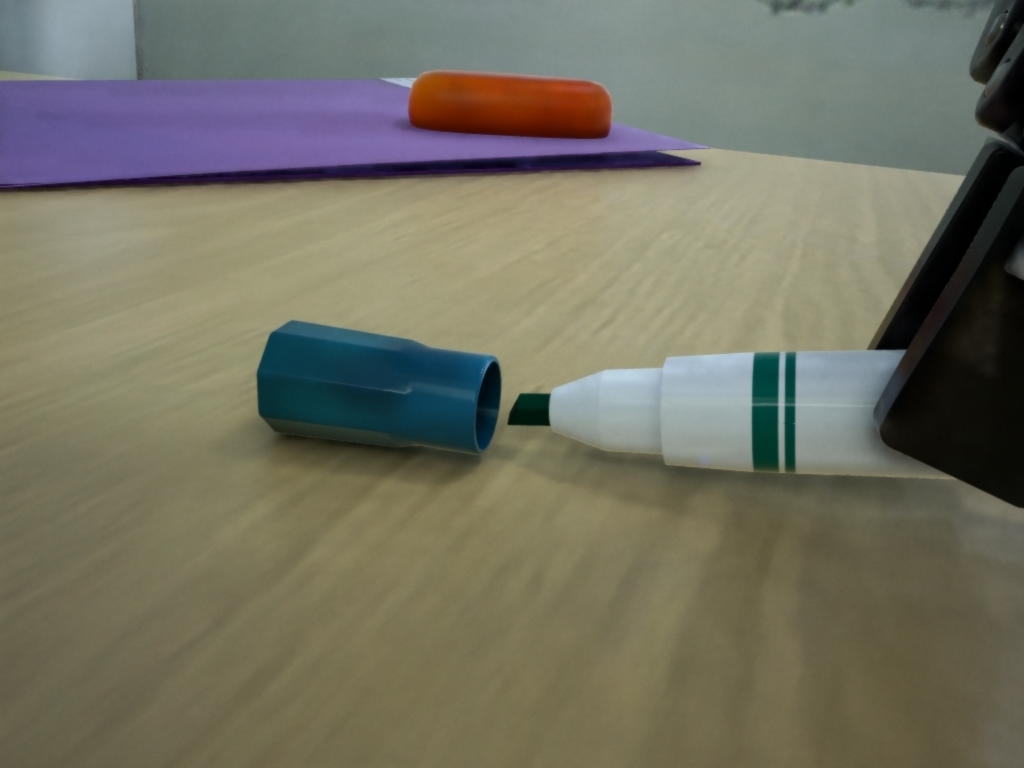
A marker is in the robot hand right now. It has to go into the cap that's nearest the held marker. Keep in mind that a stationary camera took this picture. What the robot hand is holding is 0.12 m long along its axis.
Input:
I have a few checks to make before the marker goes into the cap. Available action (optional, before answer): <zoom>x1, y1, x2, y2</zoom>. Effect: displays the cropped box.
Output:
<zoom>390, 280, 640, 530</zoom>
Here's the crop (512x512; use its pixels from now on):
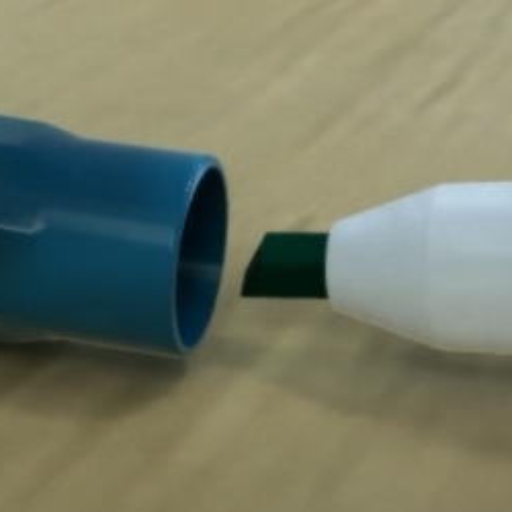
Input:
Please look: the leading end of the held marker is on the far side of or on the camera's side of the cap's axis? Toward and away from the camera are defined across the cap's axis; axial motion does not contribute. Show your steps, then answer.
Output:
Leading end at [238, 271], cap at [201, 257]
Gap along the axis ≈ 0.9 mm
Pushed straight in, it lands at [226, 270]
Its miss has a component of 26.5 px away from the camera
Scale that way ≈ 3.32 px/mm
Offset = 26.5 / 3.32 = 8.0 mm
So: far side
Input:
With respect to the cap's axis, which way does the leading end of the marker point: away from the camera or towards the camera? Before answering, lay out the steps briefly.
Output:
If it were straight, the marker would be seen about 77° from end-on
It's seen about 74° from end-on
Its tail end leans 77 - 74 = 3° towards the camera, so its leading end points away from the camera
So: away
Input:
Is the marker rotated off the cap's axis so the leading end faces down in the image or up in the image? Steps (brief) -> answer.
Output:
Leading end at [238, 271]
20 mm back along its center line: [506, 275]
If it were straight, that would be at [505, 310]
The difference has a component of 35.1 px up in the image
At about 13.87 px/mm, that's 35.1 / 13.87 = 2.5 mm
Its tail end leans asin(2.5 / 20) = 7° that way, so its leading end points down in the image
So: down
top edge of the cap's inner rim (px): [214, 166]
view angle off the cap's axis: 76°
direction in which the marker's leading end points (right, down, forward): [-0.96, 0.00, 0.26]
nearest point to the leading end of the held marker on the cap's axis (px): [214, 258]
